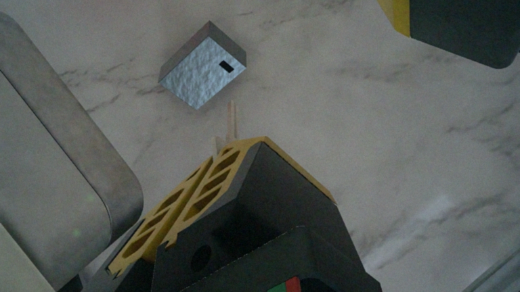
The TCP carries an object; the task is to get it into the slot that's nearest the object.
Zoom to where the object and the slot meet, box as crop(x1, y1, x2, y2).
crop(160, 40, 290, 170)
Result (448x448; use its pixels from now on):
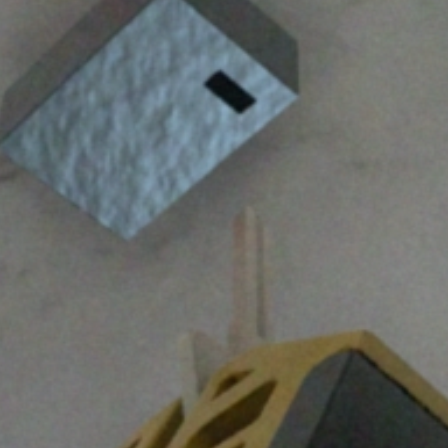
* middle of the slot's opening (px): [230, 92]
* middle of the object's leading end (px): [250, 214]
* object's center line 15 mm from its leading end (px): [252, 292]
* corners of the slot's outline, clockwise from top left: [201, 84], [219, 68], [258, 100], [240, 115]
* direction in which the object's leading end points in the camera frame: [-0.06, -0.68, 0.74]
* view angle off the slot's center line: 33 degrees
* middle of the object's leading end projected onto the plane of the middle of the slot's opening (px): [251, 77]
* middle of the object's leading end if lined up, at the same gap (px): [226, 230]

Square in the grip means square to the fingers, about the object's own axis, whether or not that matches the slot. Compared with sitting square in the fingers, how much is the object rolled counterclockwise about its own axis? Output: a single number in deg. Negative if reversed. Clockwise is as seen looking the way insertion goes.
-5

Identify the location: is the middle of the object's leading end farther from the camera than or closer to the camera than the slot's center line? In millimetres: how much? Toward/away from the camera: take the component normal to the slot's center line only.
2.6 mm closer

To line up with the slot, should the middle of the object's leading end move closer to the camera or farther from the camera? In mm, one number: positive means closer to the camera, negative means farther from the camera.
-2.6

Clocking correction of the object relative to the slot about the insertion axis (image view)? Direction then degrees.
CCW 9 deg
